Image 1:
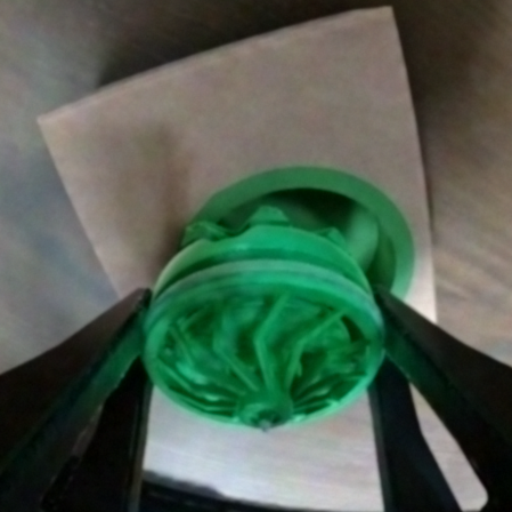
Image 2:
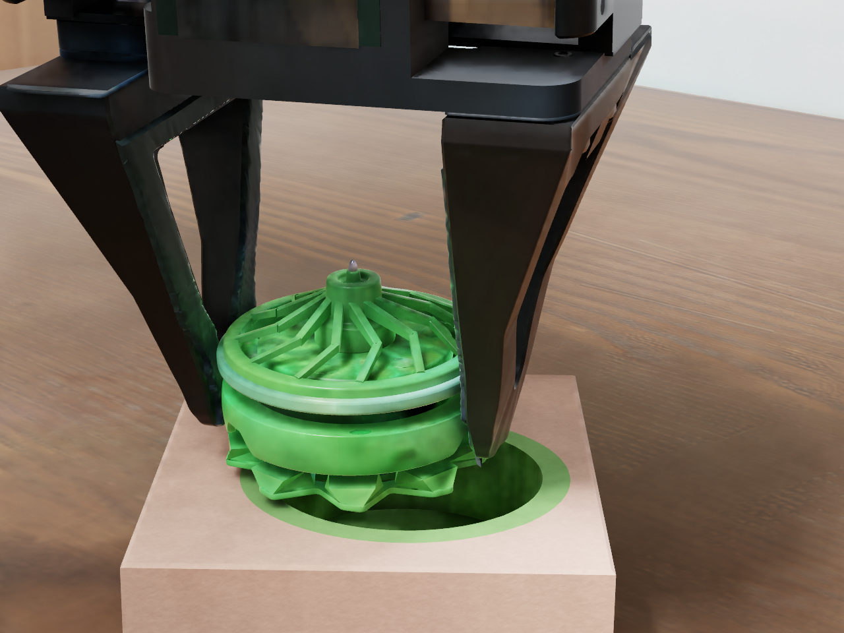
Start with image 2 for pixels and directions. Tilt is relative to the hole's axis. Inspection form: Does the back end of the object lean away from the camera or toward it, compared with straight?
The back end leans 5° toward the camera.

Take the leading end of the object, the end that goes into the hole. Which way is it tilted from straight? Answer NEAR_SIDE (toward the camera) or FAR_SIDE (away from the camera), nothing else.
FAR_SIDE

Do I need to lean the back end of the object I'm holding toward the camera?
No.

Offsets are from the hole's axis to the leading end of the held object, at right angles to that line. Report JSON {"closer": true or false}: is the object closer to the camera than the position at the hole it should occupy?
{"closer": false}

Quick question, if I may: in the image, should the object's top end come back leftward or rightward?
It should come back 2° rightward.

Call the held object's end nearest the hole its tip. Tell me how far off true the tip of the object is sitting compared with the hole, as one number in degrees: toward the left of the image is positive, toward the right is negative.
-2°

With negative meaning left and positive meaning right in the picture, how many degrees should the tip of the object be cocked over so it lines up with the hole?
-2°

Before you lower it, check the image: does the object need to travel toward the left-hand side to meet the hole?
No
